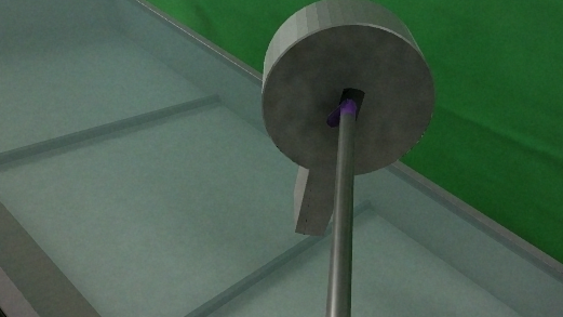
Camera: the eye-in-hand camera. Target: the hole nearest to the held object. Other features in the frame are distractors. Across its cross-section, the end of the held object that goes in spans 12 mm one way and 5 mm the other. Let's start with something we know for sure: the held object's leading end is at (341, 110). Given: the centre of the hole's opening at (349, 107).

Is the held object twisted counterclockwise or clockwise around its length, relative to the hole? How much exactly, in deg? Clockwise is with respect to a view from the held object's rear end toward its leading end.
Clockwise, 29°

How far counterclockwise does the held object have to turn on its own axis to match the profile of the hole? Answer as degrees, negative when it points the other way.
29

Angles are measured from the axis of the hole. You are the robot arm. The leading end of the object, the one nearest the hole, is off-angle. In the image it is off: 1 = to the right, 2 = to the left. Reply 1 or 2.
1

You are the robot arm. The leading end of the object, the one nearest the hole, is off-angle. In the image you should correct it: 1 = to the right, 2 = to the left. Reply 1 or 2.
2

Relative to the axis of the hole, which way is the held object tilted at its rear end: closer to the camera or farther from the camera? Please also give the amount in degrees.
Closer, 2°

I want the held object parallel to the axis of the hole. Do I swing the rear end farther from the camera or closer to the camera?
Farther

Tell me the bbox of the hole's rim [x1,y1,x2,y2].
[335, 87, 364, 125]

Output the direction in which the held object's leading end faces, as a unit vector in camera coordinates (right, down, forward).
[0.05, -0.52, 0.85]

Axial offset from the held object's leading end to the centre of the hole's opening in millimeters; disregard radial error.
2.2 mm

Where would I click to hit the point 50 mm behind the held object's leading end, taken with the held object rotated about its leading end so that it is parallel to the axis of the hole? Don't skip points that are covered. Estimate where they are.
(359, 201)

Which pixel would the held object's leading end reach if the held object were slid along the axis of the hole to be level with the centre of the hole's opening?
(340, 107)
